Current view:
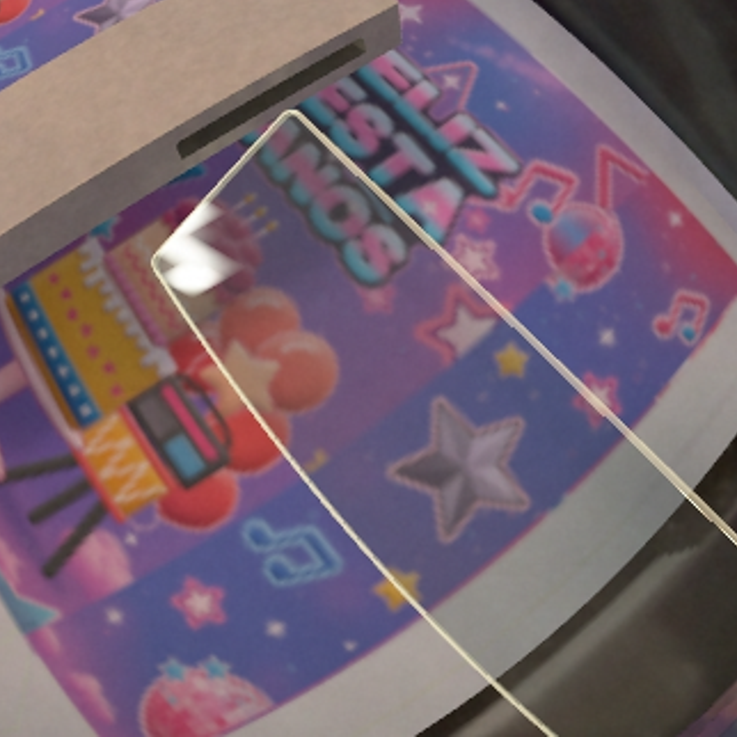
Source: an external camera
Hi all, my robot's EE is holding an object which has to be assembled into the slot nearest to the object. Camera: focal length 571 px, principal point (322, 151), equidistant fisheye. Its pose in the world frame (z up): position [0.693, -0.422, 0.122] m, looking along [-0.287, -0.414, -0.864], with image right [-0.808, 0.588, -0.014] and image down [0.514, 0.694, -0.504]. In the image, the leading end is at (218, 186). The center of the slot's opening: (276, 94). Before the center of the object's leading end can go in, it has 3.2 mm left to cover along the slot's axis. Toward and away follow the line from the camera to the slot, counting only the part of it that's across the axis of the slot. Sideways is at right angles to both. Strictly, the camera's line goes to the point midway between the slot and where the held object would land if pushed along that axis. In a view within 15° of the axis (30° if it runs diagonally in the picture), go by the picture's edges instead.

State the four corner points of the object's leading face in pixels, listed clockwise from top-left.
(288, 103), (295, 109), (155, 263), (145, 260)
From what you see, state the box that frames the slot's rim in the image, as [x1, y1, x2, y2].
[176, 39, 365, 160]
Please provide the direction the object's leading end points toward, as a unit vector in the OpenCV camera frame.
[-0.61, -0.60, 0.52]
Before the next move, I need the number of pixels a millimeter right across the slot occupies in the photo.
6.2
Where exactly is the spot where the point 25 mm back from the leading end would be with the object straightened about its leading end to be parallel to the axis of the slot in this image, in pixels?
(303, 294)
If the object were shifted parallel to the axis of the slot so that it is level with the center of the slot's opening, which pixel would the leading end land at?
(209, 175)
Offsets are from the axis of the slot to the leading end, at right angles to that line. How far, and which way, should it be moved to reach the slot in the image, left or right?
17 mm right
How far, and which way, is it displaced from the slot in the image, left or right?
17 mm left
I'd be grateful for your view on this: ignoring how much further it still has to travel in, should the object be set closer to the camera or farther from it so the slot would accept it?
closer
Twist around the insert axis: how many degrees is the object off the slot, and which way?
24.3°, counterclockwise
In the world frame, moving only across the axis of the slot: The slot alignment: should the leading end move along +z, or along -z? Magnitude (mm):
7 mm +z
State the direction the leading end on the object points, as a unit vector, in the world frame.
[0.04, -0.99, -0.14]
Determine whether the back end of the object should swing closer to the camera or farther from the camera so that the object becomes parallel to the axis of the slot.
closer
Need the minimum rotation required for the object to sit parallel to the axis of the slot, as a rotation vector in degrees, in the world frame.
[8, 1, -2]
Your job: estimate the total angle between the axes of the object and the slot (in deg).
7.8
